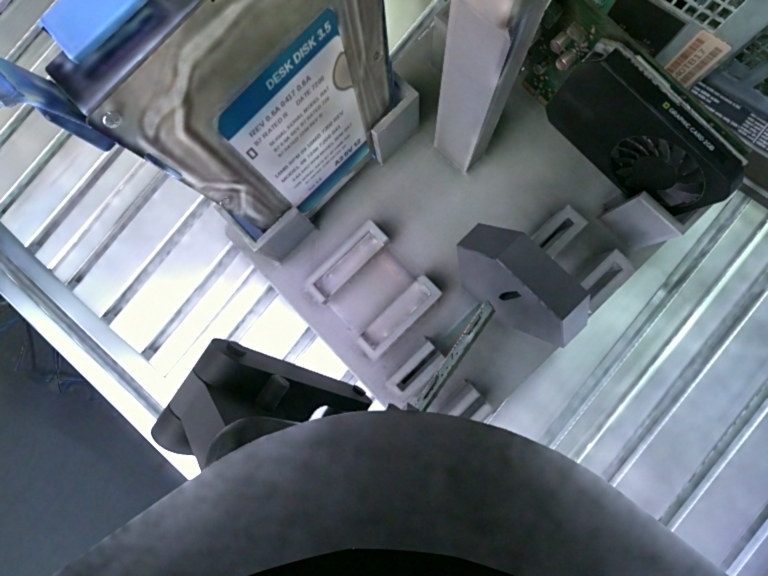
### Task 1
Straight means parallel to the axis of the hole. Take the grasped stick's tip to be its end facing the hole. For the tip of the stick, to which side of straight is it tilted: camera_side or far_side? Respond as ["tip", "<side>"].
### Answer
["tip", "camera_side"]
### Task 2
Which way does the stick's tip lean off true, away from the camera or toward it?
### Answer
Toward
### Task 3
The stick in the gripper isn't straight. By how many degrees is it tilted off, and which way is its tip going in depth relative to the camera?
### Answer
14.6°, tip toward the camera
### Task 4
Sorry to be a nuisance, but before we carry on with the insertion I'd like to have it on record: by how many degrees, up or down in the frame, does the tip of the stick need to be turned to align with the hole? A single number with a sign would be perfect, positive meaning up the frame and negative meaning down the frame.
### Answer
-10.4°
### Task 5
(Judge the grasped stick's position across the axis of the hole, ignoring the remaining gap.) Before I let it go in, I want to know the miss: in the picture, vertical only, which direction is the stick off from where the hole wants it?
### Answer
Up
